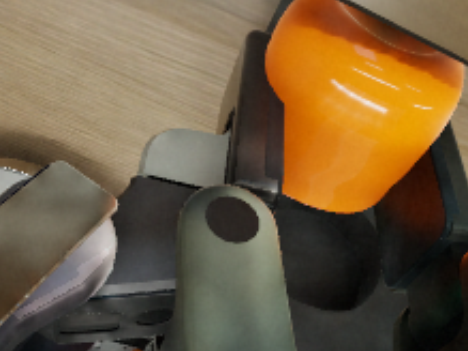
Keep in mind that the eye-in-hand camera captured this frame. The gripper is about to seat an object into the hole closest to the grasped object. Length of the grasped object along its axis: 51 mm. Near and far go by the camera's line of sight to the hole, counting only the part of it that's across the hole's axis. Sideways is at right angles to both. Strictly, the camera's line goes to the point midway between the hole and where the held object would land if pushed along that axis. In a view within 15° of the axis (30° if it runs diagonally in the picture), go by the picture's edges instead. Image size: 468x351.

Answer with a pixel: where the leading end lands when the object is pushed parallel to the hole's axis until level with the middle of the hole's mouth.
(262, 230)
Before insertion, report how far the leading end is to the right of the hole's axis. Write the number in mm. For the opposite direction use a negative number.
-13.3
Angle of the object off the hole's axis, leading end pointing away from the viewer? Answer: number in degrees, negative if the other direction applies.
1
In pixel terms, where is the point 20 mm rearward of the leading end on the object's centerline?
(358, 77)
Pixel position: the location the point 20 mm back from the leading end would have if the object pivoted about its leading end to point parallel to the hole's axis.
(359, 77)
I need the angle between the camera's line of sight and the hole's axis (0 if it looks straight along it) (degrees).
36
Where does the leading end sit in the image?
(315, 146)
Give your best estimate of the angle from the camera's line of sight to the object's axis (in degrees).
44
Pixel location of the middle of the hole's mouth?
(318, 245)
